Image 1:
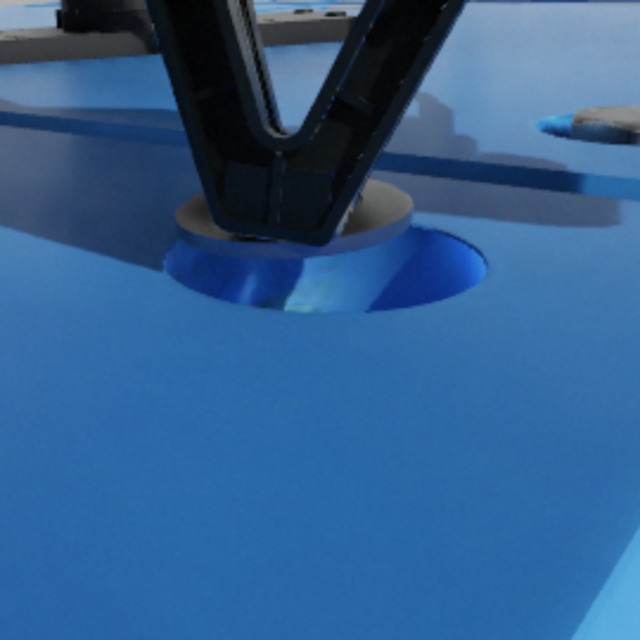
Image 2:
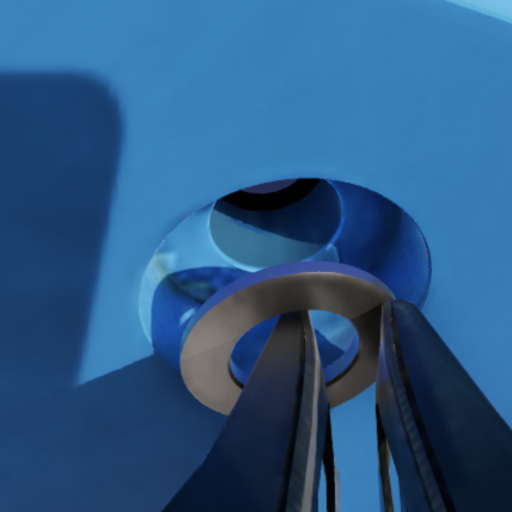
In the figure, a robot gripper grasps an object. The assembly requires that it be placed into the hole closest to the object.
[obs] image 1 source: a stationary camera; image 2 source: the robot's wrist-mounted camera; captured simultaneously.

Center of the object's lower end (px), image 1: (291, 222)
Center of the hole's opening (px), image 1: (320, 255)
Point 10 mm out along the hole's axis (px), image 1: (320, 180)
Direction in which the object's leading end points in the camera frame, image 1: [0.11, 0.96, 0.26]
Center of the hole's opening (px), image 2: (290, 294)
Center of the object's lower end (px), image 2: (292, 338)
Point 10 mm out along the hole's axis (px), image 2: (301, 355)
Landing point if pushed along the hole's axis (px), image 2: (288, 314)
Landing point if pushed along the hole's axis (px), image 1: (291, 253)
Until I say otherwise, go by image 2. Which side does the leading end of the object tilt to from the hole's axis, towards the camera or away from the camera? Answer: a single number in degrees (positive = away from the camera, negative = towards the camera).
-3
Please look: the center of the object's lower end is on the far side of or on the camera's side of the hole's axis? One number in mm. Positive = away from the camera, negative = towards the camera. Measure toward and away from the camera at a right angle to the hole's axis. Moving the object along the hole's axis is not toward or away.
3.7
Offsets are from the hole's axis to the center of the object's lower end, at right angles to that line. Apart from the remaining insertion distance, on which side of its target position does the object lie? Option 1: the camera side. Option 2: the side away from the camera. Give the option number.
2
